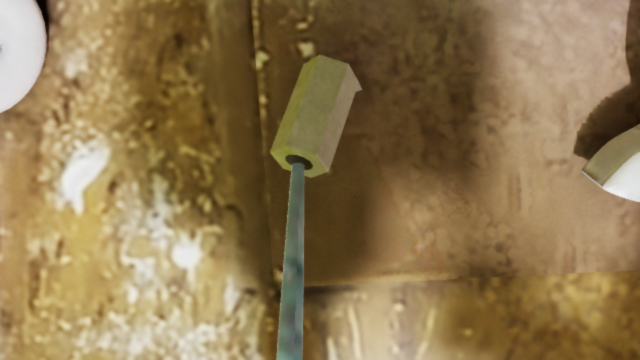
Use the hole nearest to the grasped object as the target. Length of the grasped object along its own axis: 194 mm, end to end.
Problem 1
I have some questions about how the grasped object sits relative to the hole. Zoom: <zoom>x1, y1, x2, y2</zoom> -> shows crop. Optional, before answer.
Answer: <zoom>200, 130, 360, 290</zoom>
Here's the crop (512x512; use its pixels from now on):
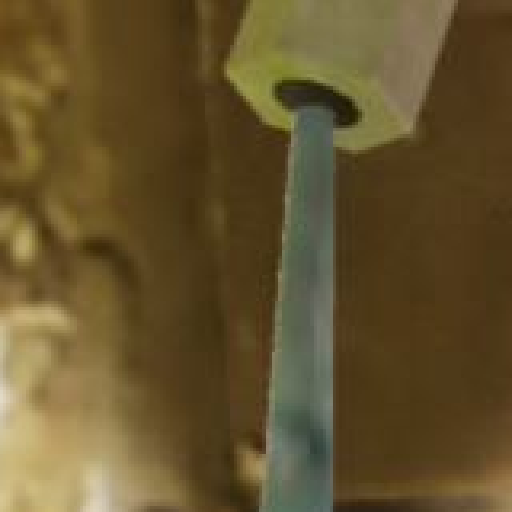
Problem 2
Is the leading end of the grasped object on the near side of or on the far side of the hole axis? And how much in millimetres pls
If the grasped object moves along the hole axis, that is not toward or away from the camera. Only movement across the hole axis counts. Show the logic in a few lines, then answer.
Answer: Leading end at [313, 114], hole at [316, 103]
Gap along the axis ≈ 2.1 mm
Pushed straight in, it lands at [321, 94]
Its miss has a component of 10.3 px to the near side
Scale that way ≈ 4.94 px/mm
Offset = 10.3 / 4.94 = 2.1 mm
Final answer: Near side, 2.1 mm
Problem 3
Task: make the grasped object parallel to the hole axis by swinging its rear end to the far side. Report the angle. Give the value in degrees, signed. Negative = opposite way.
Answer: 7
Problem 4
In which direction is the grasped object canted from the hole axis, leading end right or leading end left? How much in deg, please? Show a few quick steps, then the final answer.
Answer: Leading end at [313, 114]
30 mm back along its center line: [299, 442]
If it were straight, that would be at [198, 435]
The difference has a component of 97.2 px right
At about 12.6 px/mm, that's 97.2 / 12.6 = 7.7 mm
Its rear end leans asin(7.7 / 30) = 15° that way, so its leading end points left
Final answer: Left, 15°
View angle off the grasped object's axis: 60°
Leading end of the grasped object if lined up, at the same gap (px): [309, 124]
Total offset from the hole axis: 2.1 mm
